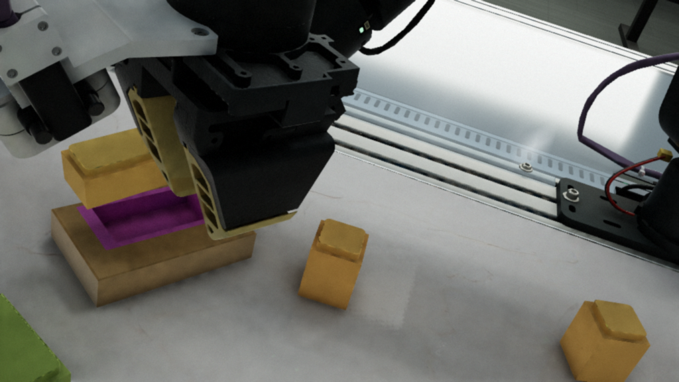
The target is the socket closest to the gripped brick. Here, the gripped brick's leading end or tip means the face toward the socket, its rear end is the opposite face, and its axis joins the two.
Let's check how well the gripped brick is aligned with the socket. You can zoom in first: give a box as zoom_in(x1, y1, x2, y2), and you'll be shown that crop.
zoom_in(0, 50, 310, 360)
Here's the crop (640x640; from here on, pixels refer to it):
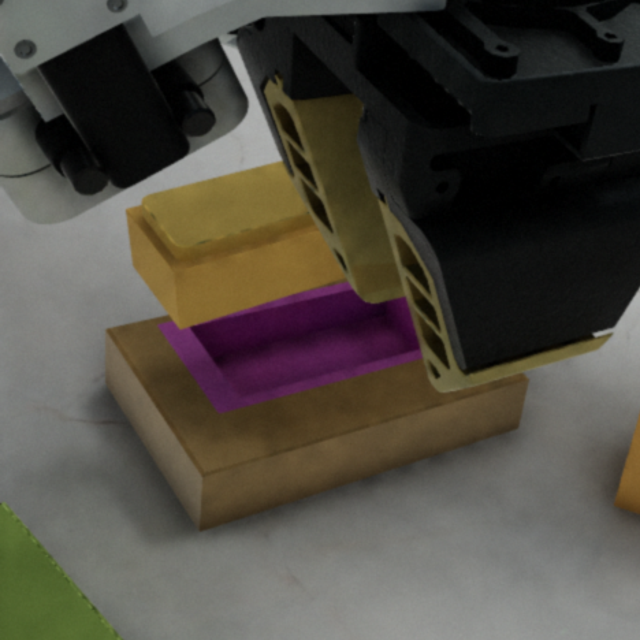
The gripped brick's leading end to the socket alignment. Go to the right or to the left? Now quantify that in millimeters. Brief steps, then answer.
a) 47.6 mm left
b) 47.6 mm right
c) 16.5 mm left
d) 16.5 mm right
Leading end at (268, 263), socket at (320, 334)
Gap along the axis ≈ 32.0 mm
Pushed straight in, it lands at (261, 352)
Its miss has a component of 57.5 px to the left
Scale that way ≈ 3.49 px/mm
Offset = 57.5 / 3.49 = 16.5 mm
Answer: d
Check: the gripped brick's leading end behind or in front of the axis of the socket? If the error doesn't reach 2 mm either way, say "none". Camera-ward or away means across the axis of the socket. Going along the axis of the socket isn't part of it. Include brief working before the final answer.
Leading end at (268, 263), socket at (320, 334)
Gap along the axis ≈ 32.0 mm
Pushed straight in, it lands at (261, 352)
Its miss has a component of 21.8 px toward the viewer
Scale that way ≈ 2.09 px/mm
Offset = 21.8 / 2.09 = 10.4 mm
Answer: in front
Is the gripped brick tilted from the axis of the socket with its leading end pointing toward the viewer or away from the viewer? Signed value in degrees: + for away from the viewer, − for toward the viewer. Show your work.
Leading end at (268, 263)
20 mm back along its center line: (264, 205)
If it were straight, that would be at (272, 204)
The difference has a component of 1.2 px toward the viewer
At about 2.0 px/mm, that's 1.2 / 2.0 = 0.6 mm
Its rear end leans asin(0.6 / 20) = 2° that way, so its leading end points away from the viewer
Answer: 2
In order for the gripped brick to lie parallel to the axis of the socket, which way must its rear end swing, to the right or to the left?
right
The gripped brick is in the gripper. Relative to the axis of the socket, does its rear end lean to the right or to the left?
left
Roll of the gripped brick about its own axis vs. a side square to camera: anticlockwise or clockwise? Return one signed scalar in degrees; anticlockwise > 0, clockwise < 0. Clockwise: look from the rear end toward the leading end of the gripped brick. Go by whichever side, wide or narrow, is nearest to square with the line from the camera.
24
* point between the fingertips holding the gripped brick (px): (338, 220)
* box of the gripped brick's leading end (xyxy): [132, 206, 397, 330]
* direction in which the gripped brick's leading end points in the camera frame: [-0.14, 0.79, 0.60]
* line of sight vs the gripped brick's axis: 53°
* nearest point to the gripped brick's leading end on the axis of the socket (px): (329, 248)
